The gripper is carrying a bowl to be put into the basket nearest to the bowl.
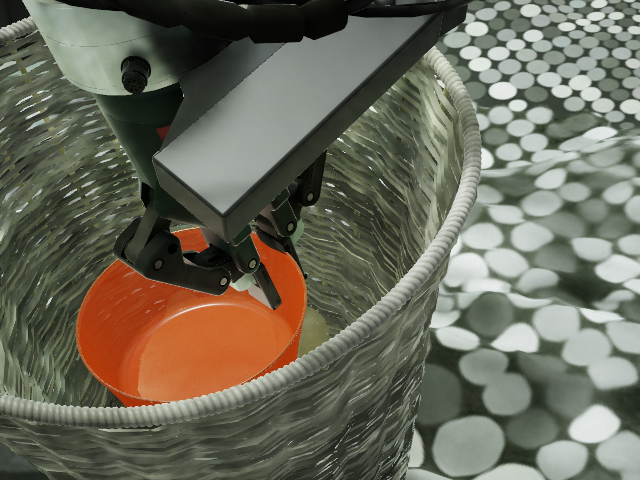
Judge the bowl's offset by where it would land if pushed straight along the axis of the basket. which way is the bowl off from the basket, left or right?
left
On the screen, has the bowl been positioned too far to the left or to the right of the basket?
It has been positioned too far to the left.
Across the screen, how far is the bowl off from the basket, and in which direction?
5.3 mm to the left
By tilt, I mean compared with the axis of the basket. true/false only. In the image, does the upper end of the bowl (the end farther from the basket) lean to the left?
true
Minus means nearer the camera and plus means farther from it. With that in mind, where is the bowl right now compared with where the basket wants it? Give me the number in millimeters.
-21.1 mm
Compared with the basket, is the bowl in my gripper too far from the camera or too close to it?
It's too close to the camera.
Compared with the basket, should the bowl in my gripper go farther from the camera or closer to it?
It should go farther from the camera.
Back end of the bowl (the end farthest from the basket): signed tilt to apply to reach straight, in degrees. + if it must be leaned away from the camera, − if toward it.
-2°
